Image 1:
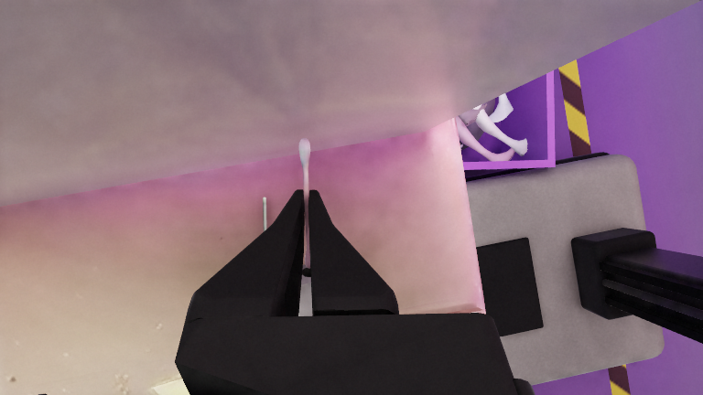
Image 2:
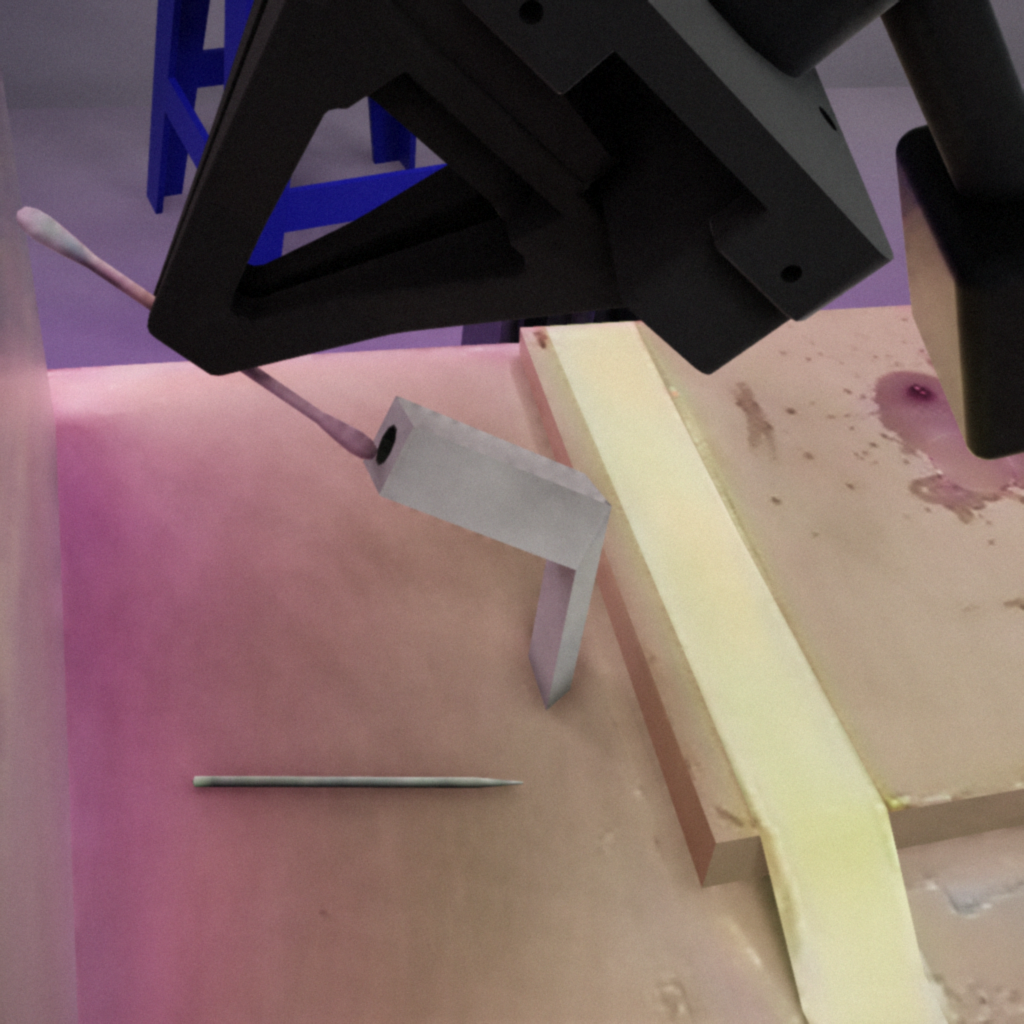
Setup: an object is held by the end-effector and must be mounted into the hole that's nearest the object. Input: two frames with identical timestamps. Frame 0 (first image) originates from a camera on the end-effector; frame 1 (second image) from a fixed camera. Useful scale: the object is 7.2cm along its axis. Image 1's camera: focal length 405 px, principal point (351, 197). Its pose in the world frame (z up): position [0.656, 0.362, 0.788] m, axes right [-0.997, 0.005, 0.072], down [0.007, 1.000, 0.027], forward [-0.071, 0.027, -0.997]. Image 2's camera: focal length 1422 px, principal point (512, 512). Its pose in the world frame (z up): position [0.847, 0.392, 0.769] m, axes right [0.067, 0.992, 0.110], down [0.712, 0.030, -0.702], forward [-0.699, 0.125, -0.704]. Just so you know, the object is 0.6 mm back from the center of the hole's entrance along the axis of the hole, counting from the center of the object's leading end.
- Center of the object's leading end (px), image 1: (309, 267)
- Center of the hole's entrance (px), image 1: (309, 272)
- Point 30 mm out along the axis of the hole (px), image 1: (308, 216)
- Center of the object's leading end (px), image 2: (374, 455)
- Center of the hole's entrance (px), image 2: (386, 444)
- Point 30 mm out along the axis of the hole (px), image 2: (227, 382)
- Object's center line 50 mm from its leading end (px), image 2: (142, 295)
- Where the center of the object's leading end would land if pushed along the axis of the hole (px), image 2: (377, 456)
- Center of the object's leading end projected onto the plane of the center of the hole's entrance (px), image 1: (309, 268)

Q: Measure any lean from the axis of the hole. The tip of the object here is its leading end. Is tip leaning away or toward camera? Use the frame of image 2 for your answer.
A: away

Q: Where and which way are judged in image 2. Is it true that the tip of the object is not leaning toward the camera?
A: Yes

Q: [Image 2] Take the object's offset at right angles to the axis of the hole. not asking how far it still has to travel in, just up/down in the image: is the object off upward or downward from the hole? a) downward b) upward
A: a

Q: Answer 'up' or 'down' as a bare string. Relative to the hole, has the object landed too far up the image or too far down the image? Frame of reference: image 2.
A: down

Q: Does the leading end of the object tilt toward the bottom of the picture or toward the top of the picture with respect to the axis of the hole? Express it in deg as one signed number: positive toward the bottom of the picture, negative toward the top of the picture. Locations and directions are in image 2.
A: 12

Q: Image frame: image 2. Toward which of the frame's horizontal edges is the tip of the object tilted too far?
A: Toward the bottom edge
